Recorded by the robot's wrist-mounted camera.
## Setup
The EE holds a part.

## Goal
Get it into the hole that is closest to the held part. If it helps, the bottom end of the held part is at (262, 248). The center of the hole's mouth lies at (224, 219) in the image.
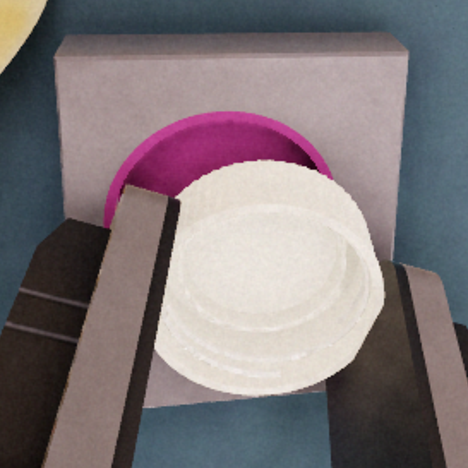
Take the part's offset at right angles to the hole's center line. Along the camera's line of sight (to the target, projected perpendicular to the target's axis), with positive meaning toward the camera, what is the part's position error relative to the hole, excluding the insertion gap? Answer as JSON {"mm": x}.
{"mm": -1.0}
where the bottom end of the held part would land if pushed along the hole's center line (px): (257, 220)
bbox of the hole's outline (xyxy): [114, 121, 328, 310]
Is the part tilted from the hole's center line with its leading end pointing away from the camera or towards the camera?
towards
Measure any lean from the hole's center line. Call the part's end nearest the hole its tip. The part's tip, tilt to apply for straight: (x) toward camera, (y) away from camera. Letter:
y
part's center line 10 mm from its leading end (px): (263, 301)
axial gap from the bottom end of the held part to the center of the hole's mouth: 7.3 mm
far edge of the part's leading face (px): (273, 329)
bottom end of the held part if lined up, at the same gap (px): (226, 247)
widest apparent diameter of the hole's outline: 215 px
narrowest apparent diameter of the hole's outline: 187 px
